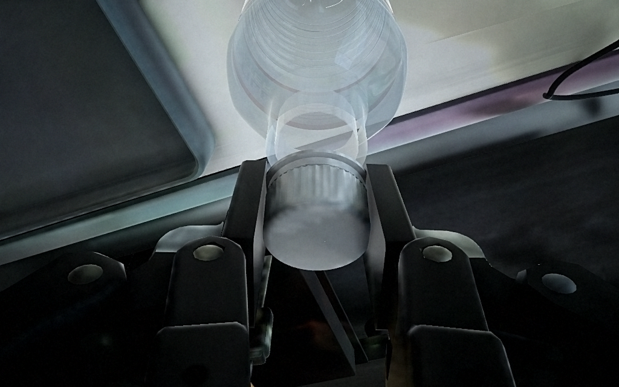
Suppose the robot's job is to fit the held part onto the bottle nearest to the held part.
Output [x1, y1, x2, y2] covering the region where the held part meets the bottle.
[200, 20, 430, 250]
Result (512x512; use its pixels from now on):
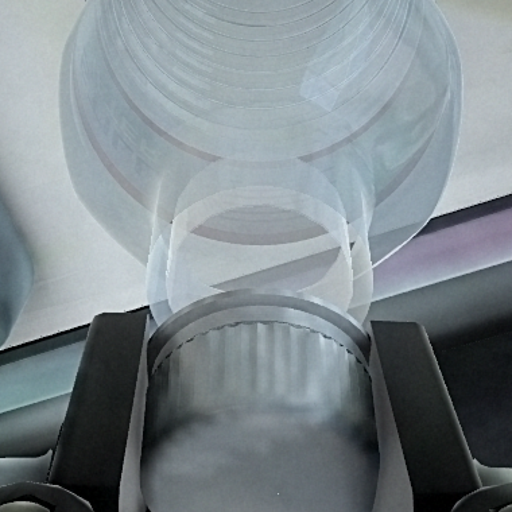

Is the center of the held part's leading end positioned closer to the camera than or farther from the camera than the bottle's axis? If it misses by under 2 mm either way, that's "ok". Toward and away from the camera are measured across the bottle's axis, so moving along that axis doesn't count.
Farther

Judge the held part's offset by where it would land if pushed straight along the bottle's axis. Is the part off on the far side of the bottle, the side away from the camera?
Yes

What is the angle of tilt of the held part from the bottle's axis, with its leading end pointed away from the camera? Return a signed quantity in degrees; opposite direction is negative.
-7.7

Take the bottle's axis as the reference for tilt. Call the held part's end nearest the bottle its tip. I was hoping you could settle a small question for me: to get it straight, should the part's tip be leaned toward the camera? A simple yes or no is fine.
No
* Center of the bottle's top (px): [259, 288]
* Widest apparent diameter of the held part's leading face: 242 px
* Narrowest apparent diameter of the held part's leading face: 172 px
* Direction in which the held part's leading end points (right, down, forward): [0.00, -0.71, 0.70]
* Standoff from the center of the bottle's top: 11.2 mm
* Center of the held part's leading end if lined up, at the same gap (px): [258, 343]
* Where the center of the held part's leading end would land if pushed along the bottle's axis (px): [260, 321]
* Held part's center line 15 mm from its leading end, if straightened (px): [259, 465]
